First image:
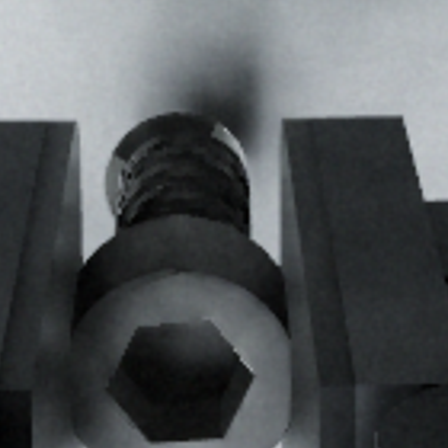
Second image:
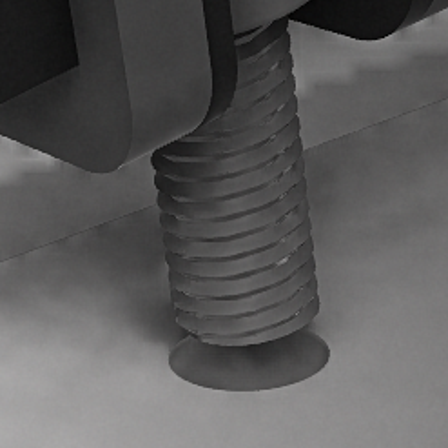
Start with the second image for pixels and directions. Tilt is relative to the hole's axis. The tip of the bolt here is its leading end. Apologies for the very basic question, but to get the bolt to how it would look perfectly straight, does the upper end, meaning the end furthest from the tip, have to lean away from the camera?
Yes
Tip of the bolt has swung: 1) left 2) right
2
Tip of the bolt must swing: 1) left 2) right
1
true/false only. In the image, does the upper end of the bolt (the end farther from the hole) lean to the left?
true
